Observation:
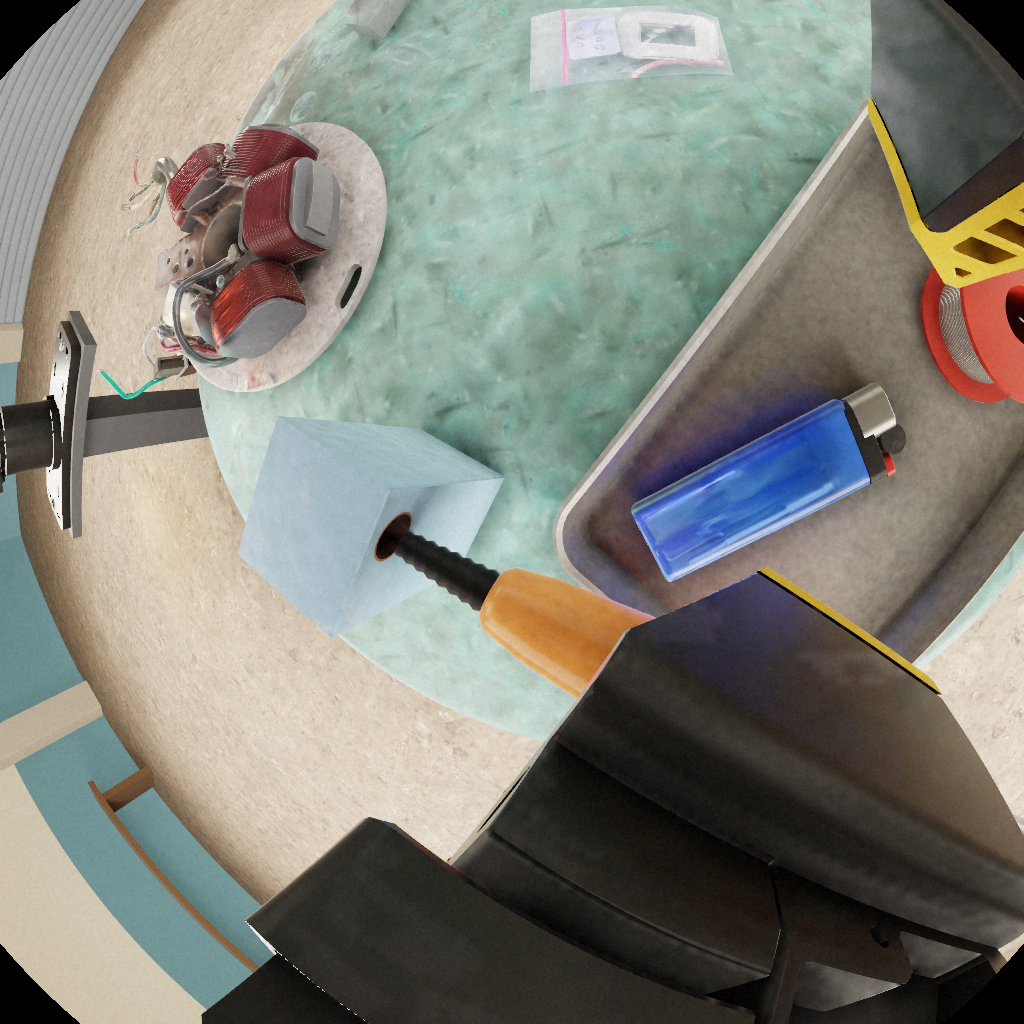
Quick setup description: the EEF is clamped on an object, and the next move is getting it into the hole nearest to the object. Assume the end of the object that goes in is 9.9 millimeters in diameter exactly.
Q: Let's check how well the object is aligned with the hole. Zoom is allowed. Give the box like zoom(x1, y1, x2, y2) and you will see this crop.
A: zoom(330, 440, 560, 670)
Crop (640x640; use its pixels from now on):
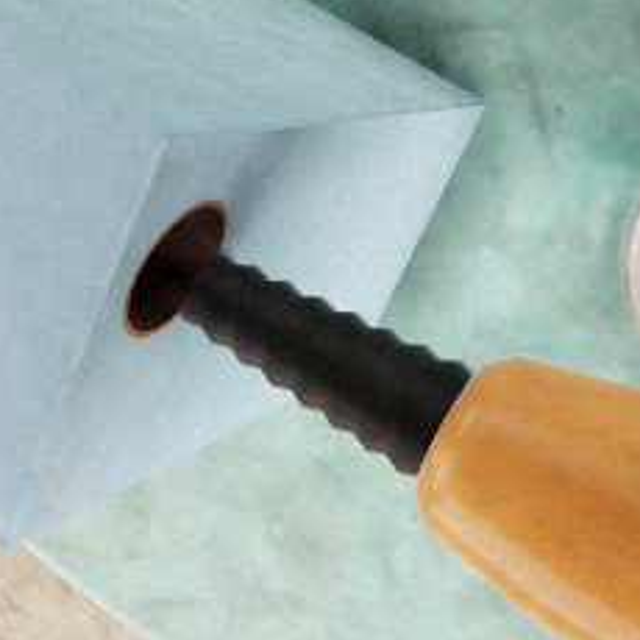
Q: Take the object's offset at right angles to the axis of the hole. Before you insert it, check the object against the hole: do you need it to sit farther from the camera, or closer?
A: Closer
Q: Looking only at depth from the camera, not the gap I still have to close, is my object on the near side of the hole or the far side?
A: It's on the far side.
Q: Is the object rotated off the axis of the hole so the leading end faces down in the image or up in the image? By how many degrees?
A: Down, 3.3 degrees
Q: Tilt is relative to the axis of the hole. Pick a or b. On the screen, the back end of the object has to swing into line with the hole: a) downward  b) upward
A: a
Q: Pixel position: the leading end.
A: (201, 285)
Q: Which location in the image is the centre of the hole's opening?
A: (176, 270)
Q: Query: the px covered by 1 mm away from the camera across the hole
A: 5.1
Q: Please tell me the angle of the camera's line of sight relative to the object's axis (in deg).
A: 68.2 degrees
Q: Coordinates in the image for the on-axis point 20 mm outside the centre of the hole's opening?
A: (385, 409)
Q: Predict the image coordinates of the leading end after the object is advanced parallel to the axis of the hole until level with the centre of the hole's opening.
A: (191, 278)
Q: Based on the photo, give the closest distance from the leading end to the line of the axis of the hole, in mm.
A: 3.4 mm
